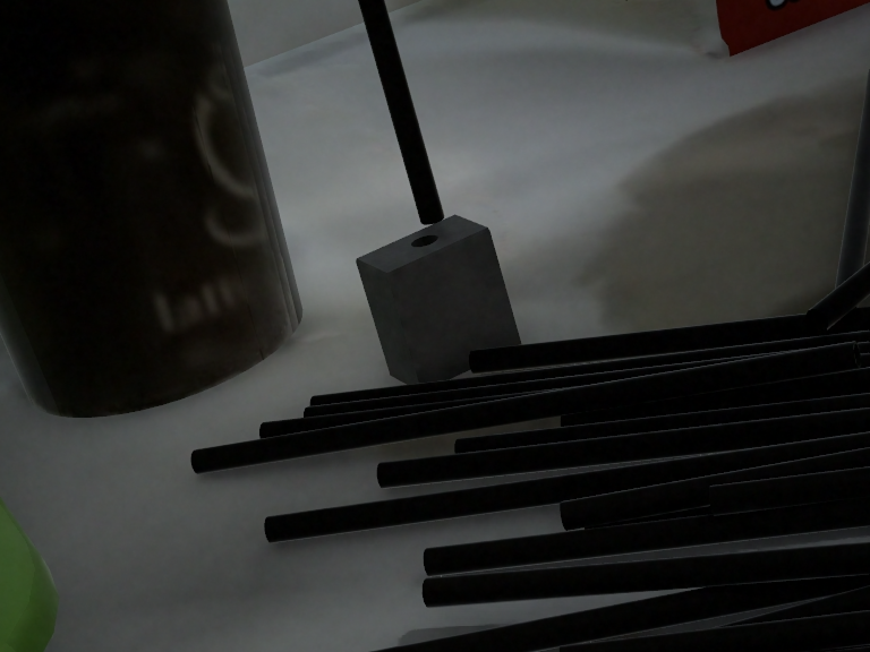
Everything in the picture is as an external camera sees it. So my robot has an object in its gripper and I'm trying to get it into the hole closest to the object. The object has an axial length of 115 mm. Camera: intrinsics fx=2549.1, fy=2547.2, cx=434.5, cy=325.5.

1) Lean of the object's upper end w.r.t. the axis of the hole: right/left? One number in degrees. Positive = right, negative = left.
+0.4

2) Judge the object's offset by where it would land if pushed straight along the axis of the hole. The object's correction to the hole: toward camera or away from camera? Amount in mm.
Away from camera, 1 mm.

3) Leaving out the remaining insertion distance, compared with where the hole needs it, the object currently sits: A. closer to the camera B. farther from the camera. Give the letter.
A
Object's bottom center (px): (432, 219)
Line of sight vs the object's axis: 69.7 deg
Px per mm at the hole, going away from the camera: 2.0
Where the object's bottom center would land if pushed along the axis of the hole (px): (438, 239)
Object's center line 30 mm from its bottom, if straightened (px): (386, 57)
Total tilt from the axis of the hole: 0.9 deg
